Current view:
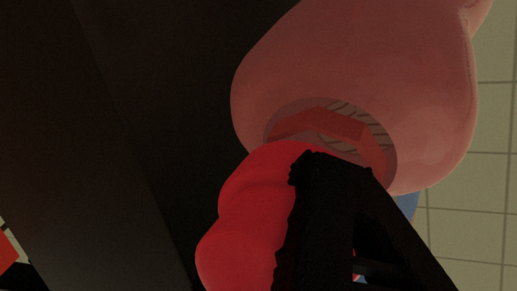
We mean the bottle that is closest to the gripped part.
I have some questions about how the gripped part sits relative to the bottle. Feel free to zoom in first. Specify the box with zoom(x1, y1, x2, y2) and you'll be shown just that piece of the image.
zoom(190, 1, 480, 291)
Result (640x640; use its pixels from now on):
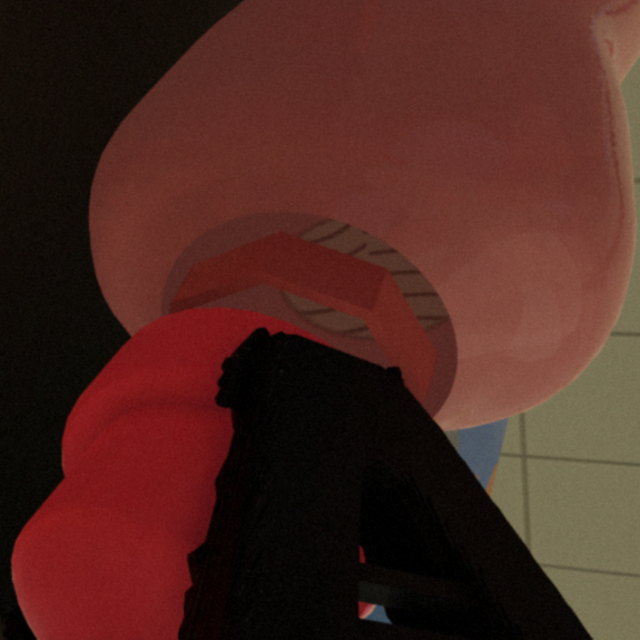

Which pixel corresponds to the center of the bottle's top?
(281,389)

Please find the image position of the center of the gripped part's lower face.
(252,455)

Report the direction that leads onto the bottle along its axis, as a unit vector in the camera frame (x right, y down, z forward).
[0.35, -0.58, 0.74]

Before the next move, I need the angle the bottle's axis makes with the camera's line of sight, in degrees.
43 degrees

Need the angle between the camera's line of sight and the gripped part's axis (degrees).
44 degrees

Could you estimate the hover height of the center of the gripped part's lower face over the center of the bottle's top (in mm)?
6.4 mm

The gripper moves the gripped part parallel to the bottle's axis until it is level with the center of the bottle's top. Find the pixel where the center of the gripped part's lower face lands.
(268,416)

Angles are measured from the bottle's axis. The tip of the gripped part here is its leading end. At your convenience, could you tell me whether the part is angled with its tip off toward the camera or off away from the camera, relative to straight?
Away

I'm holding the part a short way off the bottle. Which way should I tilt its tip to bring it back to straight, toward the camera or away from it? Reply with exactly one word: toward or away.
toward

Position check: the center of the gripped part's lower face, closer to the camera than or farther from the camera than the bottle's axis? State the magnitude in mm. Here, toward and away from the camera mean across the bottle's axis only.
Farther, 4.6 mm

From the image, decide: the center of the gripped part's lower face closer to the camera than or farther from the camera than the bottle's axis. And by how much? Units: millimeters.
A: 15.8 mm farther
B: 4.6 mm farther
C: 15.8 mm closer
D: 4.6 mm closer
B

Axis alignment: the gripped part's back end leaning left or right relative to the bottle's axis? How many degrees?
Left, 7 degrees

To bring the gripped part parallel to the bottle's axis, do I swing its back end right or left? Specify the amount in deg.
Right, 7 degrees
